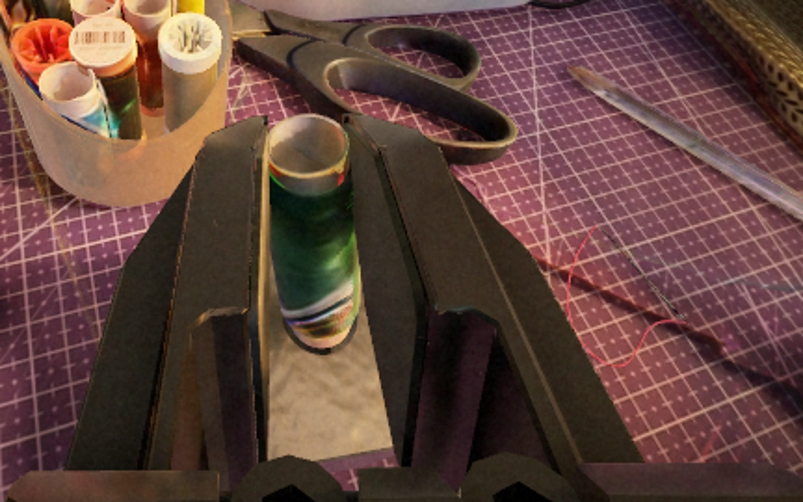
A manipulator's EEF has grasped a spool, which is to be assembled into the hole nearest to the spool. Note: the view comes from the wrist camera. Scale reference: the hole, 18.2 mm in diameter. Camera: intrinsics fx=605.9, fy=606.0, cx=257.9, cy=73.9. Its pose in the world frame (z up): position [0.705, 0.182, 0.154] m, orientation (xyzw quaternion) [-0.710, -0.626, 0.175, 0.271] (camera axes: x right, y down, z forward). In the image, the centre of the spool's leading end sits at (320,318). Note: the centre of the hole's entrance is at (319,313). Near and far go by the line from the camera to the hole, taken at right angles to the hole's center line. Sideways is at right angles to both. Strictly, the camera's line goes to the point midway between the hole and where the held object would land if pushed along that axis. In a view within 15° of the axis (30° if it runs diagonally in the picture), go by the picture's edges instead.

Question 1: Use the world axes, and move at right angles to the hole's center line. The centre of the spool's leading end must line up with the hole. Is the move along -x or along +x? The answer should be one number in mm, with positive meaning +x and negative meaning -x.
-3.7
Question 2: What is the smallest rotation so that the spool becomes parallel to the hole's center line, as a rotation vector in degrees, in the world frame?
[-9, 13, 0]
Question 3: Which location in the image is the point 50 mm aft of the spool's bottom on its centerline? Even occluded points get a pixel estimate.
(308,168)
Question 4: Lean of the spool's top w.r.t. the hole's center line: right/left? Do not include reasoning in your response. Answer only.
Left
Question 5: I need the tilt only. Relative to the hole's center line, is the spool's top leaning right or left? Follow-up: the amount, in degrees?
Left, 16 degrees
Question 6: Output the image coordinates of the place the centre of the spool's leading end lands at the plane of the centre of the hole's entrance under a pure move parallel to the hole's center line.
(312,331)
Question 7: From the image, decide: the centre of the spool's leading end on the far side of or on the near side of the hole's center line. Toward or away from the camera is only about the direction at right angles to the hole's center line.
Near side
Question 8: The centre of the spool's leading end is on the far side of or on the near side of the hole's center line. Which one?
Near side
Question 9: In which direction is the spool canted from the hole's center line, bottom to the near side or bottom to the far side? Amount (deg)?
Near side, 4 degrees
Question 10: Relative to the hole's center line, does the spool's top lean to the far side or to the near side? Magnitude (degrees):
Far side, 4 degrees
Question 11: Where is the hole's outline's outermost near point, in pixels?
(299,347)
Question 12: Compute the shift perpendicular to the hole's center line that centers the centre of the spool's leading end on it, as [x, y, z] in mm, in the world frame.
[-3.7, 2.4, 0.0]
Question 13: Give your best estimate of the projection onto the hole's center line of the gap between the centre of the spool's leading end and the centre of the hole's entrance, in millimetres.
10.4 mm
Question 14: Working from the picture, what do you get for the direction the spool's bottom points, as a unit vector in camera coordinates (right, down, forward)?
[0.11, 0.75, 0.65]
